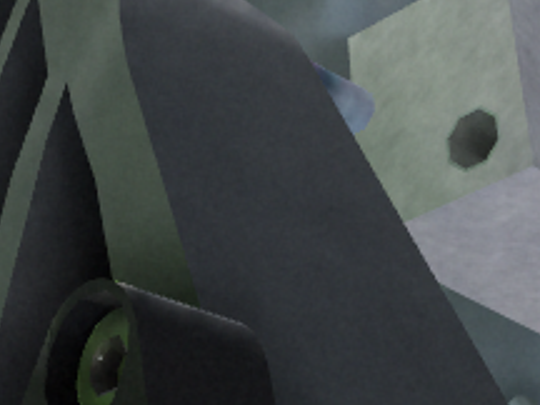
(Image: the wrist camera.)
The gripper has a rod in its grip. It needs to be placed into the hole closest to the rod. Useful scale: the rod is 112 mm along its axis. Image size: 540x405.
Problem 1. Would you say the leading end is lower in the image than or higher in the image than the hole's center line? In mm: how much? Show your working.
Leading end at (356,112), hole at (472,138)
Gap along the axis ≈ 16.6 mm
Pushed straight in, it lands at (470,176)
Its miss has a component of 33.4 px toward the bottom of the picture
Scale that way ≈ 10.12 px/mm
Offset = 33.4 / 10.12 = 3.3 mm
Final answer: Lower, 3.3 mm
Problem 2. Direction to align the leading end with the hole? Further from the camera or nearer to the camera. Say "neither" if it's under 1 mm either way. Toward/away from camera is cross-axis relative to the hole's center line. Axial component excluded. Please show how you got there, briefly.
Leading end at (356,112), hole at (472,138)
Gap along the axis ≈ 16.6 mm
Pushed straight in, it lands at (470,176)
Its miss has a component of 16.7 px nearer to the camera
Scale that way ≈ 7.41 px/mm
Offset = 16.7 / 7.41 = 2.3 mm
Final answer: Further
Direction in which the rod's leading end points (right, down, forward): [0.80, 0.42, 0.43]
